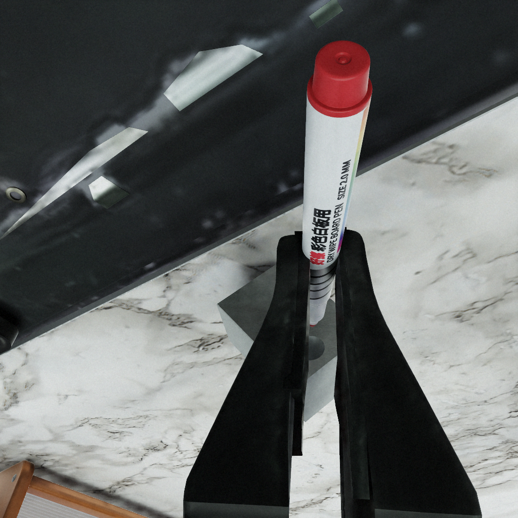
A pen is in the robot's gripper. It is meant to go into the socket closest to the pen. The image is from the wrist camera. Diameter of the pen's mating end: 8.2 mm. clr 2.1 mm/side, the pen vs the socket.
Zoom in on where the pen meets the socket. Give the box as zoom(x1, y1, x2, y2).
zoom(270, 270, 390, 390)
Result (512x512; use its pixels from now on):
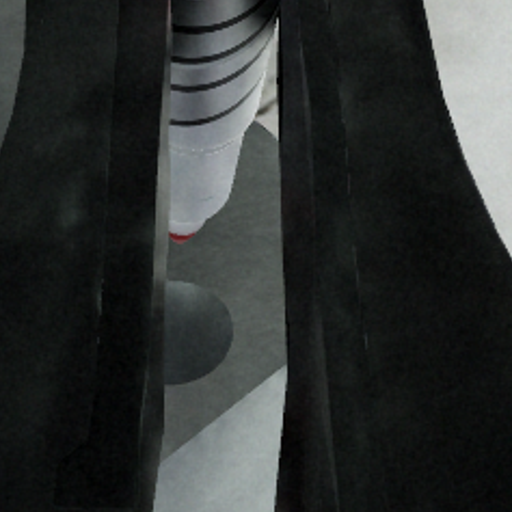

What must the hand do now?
Swing the pen's back end 5° to the left and 20° away from the viewer, pivoting on its leading end. Shift the pen 2 mm to the left. Then slide it straight in.

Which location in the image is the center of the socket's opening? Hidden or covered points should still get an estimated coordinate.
(170, 332)

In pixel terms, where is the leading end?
(179, 236)

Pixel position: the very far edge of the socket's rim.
(162, 282)

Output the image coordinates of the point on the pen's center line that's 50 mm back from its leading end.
(203, 23)

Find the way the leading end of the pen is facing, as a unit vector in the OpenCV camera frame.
[0.06, 0.43, 0.90]

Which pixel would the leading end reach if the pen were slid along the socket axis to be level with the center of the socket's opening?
(194, 330)
